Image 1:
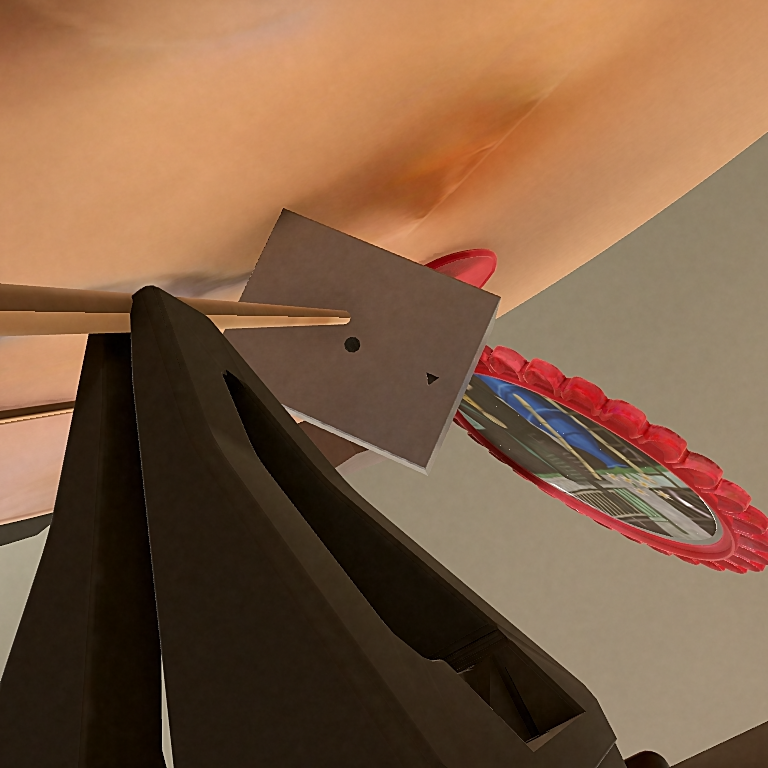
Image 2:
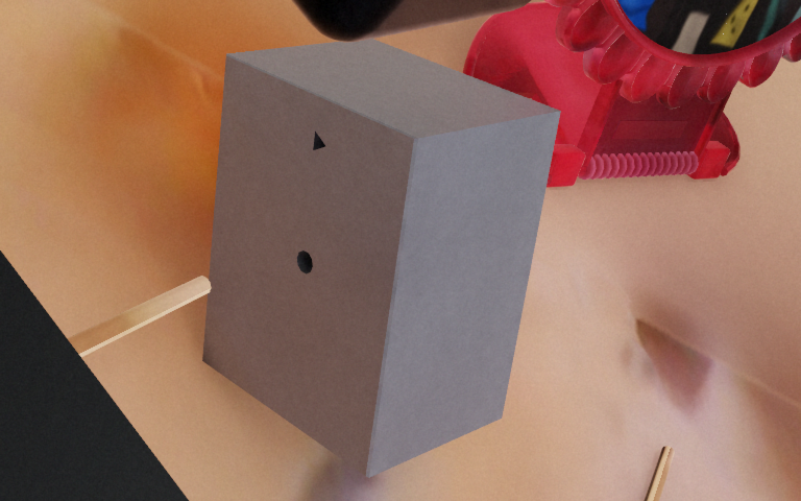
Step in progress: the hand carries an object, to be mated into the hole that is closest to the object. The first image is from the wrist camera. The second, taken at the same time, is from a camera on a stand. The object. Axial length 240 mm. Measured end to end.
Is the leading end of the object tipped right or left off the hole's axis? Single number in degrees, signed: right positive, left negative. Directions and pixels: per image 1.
6

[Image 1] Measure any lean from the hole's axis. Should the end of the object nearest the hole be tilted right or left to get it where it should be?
left

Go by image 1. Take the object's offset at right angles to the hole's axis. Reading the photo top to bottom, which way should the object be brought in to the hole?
Toward the bottom

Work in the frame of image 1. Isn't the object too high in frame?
Yes

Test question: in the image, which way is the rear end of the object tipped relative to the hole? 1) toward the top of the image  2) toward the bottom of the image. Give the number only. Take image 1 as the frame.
2
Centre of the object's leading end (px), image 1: (343, 317)
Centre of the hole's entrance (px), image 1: (352, 344)
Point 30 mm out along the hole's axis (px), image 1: (339, 322)
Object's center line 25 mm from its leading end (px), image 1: (321, 316)
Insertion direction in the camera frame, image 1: [0.08, 0.16, 0.98]
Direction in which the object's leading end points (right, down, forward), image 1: [0.18, -0.08, 0.98]
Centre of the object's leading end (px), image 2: (203, 284)
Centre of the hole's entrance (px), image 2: (304, 262)
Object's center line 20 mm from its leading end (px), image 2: (137, 317)
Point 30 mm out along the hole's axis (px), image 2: (191, 292)
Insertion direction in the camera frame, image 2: [0.70, -0.20, 0.68]
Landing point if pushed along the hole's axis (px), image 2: (296, 260)
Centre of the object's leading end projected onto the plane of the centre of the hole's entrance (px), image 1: (353, 335)
